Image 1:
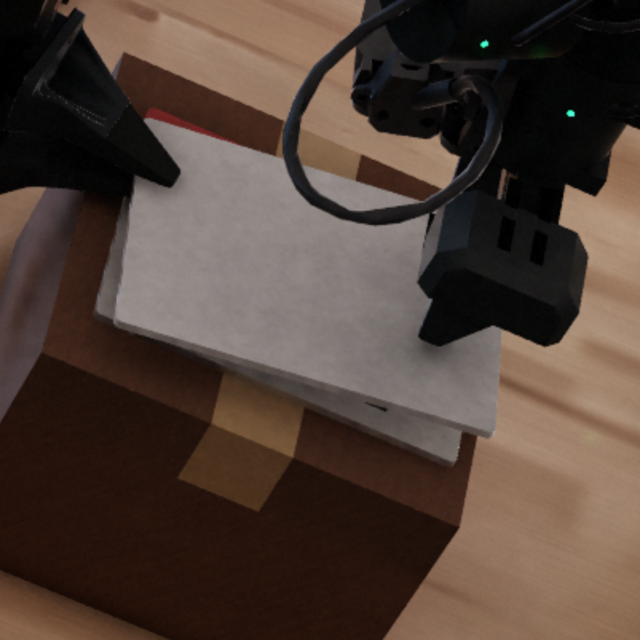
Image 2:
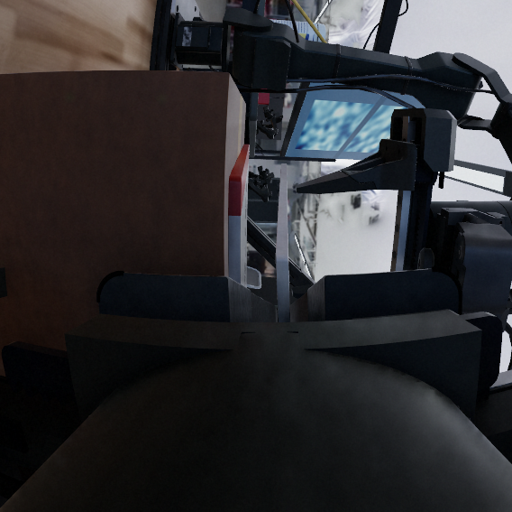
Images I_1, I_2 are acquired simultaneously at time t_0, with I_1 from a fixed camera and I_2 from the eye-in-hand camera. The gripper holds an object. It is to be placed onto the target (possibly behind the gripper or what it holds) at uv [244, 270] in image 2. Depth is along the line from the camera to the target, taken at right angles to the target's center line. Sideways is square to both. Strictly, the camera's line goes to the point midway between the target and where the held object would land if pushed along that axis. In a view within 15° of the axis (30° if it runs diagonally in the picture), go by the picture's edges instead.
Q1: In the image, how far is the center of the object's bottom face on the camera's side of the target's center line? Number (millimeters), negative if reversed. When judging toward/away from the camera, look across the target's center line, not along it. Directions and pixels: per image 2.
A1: -7.3
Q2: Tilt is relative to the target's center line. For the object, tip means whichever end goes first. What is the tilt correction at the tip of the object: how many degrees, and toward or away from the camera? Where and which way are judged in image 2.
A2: 6° toward the camera
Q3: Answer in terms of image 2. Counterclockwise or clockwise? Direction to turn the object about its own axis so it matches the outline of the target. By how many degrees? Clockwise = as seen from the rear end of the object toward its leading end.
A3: 4 degrees clockwise
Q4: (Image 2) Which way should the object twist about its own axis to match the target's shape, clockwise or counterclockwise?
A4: Clockwise
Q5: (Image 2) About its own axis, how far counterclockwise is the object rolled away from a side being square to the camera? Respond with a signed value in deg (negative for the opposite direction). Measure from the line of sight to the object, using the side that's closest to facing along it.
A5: 31
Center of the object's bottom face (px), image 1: (314, 279)
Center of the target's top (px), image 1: (301, 282)
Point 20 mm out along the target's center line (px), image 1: (320, 251)
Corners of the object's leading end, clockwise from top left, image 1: (141, 122), (505, 234), (492, 440), (112, 326)
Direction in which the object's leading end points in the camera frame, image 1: [-0.34, 0.69, 0.63]
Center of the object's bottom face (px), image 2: (282, 300)
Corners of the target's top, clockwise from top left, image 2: (249, 143), (249, 467), (246, 305), (241, 175)
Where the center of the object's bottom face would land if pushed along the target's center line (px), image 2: (245, 299)
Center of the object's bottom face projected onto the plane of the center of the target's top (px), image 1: (294, 311)
